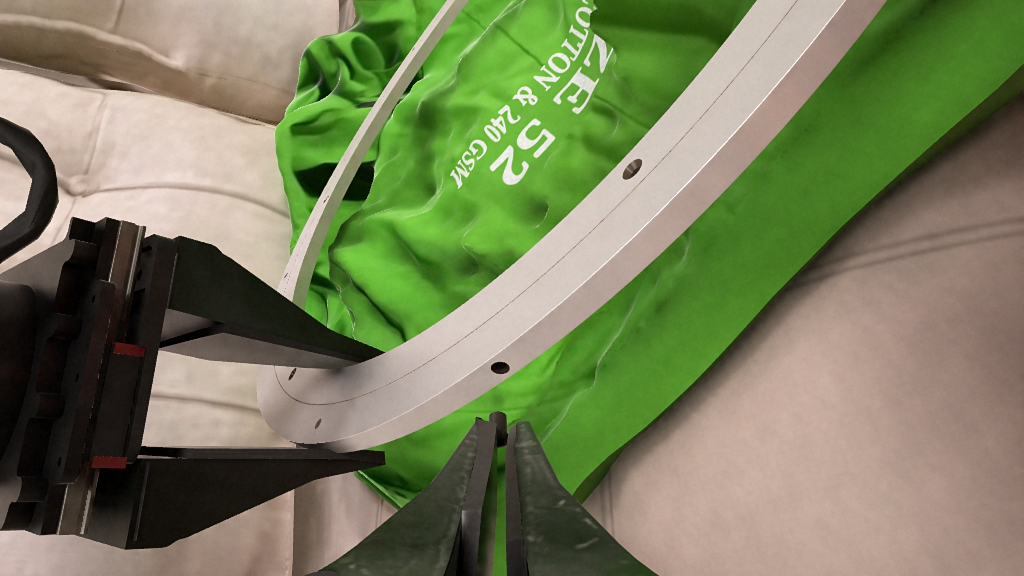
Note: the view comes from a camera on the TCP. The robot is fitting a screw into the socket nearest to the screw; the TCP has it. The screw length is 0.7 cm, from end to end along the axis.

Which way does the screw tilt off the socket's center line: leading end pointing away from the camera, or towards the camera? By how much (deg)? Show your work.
Leading end at [497, 417]
10 mm back along its center line: [498, 453]
If it were straight, that would be at [495, 454]
The difference has a component of 0.4 px towards the camera
At about 2.6 px/mm, that's 0.4 / 2.6 = 0.2 mm
Its tail end leans asin(0.2 / 10) = 1° that way, so its leading end points away from the camera
Final answer: 1° away
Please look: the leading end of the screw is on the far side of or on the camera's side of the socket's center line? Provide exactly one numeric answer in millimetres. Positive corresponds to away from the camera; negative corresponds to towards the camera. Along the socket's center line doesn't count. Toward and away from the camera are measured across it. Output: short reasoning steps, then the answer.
Leading end at [497, 417], socket at [500, 368]
Gap along the axis ≈ 9.1 mm
Pushed straight in, it lands at [499, 386]
Its miss has a component of 18.1 px away from the camera
Scale that way ≈ 2.73 px/mm
Offset = 18.1 / 2.73 = 6.6 mm
Final answer: 6.6
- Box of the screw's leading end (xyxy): [488, 411, 506, 422]
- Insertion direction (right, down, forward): [0.02, -0.67, 0.74]
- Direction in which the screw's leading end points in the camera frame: [-0.04, -0.66, 0.75]
